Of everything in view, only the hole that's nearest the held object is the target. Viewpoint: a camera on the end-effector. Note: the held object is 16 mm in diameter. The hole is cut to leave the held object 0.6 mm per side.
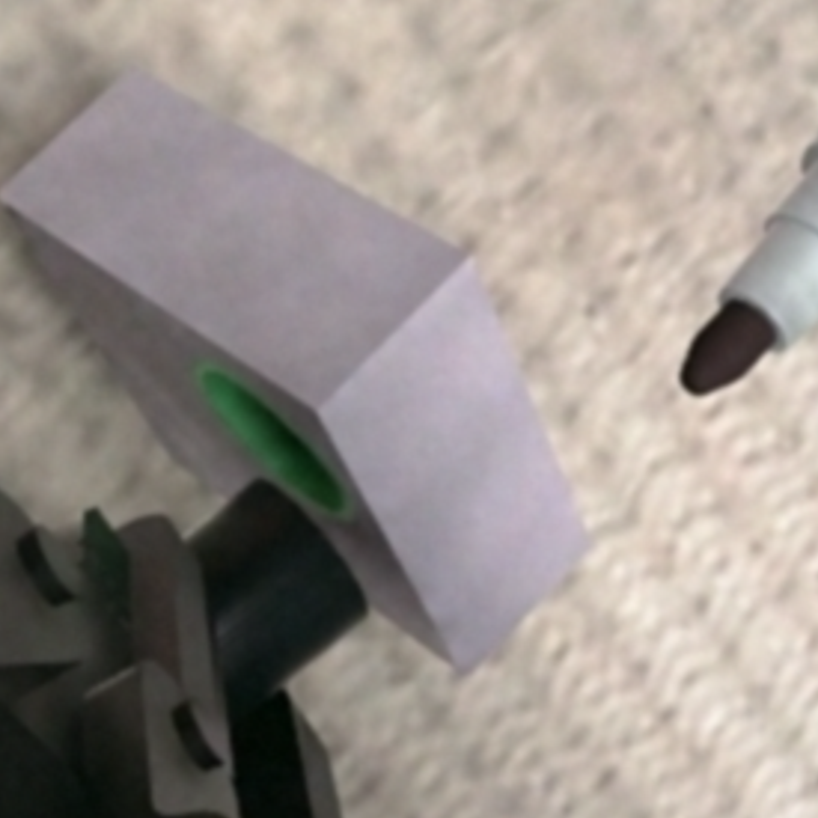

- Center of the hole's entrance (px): (272, 441)
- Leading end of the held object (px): (314, 546)
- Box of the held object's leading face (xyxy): [257, 474, 372, 616]
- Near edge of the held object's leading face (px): (327, 535)
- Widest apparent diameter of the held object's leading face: 180 px
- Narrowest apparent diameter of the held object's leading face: 32 px
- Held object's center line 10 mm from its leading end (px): (226, 616)
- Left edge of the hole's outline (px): (203, 373)
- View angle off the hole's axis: 77.7°
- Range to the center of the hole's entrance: 18.7 cm
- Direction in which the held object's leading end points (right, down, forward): [0.77, -0.61, 0.18]
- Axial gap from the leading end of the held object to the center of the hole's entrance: 3.7 mm
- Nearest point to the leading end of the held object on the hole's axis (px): (243, 470)
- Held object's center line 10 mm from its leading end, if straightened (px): (236, 625)
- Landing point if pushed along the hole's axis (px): (342, 517)

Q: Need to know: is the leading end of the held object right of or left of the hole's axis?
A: Right

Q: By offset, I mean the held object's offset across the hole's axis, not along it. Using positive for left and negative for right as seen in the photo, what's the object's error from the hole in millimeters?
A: -9.1 mm

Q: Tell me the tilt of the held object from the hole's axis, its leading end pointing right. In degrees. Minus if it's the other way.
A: +6.8

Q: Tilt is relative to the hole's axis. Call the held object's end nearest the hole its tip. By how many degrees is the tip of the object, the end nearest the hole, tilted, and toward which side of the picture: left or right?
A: 6.8° to the right
